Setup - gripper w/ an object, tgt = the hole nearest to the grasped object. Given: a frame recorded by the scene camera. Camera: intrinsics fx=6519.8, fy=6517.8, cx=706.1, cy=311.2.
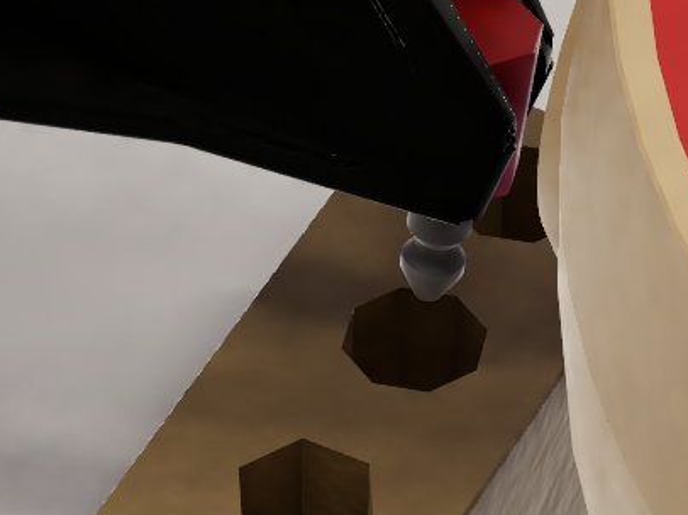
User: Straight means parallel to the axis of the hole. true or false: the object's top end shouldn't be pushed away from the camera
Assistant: true

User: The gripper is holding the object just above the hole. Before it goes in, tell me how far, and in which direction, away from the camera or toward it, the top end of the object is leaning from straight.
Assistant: 7.9 degrees, away from the camera

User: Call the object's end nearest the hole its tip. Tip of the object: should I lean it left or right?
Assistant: Right.

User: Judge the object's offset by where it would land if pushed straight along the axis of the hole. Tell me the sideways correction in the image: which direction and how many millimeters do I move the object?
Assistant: Left, 1 mm

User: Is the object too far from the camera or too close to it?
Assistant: Too close to the camera, by 6 mm.
